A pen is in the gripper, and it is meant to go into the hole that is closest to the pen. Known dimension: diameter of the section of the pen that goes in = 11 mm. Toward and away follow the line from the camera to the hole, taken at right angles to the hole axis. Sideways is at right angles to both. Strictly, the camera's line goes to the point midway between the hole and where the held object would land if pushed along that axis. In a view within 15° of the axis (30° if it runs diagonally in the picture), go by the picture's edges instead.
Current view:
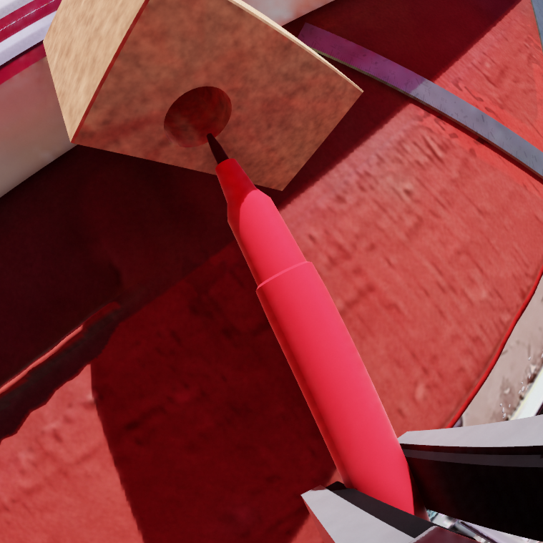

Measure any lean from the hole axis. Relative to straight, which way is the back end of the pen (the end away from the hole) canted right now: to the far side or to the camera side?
Far side
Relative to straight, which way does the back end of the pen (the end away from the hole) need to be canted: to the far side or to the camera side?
Camera side
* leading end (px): [207, 133]
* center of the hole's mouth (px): [198, 118]
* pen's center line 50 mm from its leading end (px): [331, 374]
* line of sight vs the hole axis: 44°
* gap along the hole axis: 5.1 mm
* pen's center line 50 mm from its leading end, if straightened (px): [359, 360]
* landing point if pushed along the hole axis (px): [197, 118]
